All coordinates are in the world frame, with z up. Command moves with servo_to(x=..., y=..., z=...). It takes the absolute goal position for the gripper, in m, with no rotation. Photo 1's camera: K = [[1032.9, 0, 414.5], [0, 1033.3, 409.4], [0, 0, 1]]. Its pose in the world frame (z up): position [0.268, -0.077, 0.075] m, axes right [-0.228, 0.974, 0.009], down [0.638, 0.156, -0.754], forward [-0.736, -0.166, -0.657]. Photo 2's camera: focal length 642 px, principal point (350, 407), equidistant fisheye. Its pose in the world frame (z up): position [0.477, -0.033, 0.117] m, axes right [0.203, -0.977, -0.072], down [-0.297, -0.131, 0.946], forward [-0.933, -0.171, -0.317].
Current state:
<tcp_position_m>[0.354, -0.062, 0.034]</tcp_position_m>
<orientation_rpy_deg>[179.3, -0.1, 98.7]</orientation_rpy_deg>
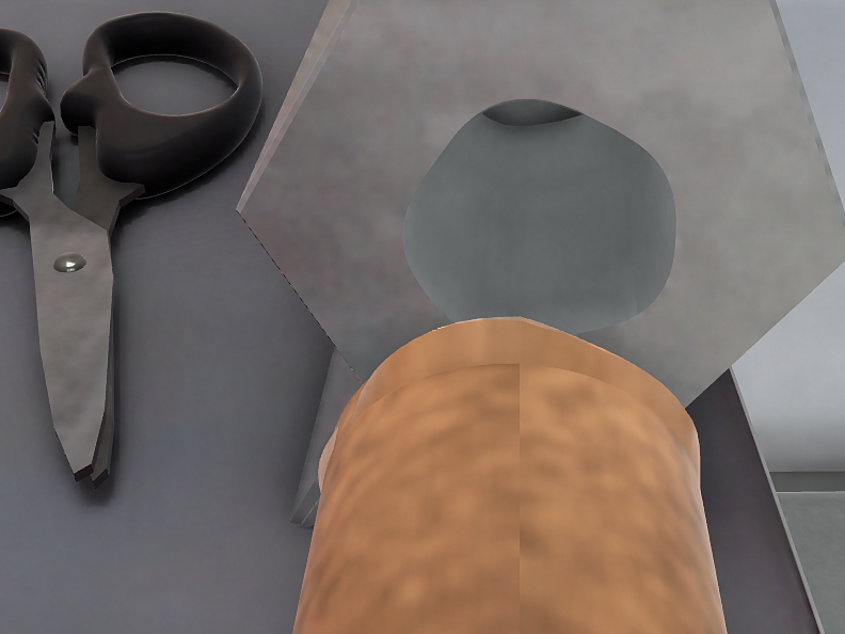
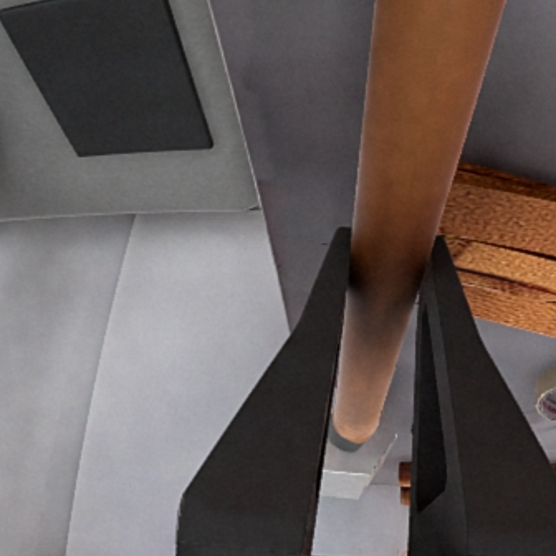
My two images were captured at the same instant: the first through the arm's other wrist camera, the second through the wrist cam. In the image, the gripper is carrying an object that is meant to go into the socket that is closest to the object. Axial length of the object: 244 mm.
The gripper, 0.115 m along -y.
servo_to(x=0.354, y=-0.177, z=0.034)
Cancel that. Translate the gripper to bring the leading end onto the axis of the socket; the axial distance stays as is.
servo_to(x=0.354, y=-0.060, z=0.030)
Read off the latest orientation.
[179.3, -0.1, 98.7]
